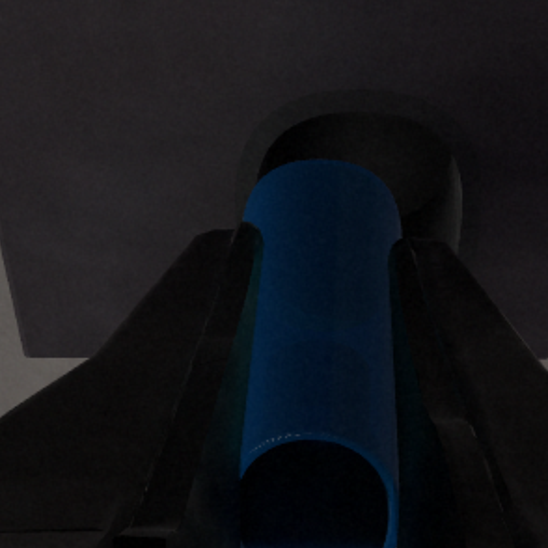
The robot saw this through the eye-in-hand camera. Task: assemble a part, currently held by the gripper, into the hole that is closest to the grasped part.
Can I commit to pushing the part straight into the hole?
No. Move the part 4 mm to the right and 4 mm away from the viewer. Then slide it straight in.
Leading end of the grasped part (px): [322, 252]
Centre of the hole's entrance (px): [358, 222]
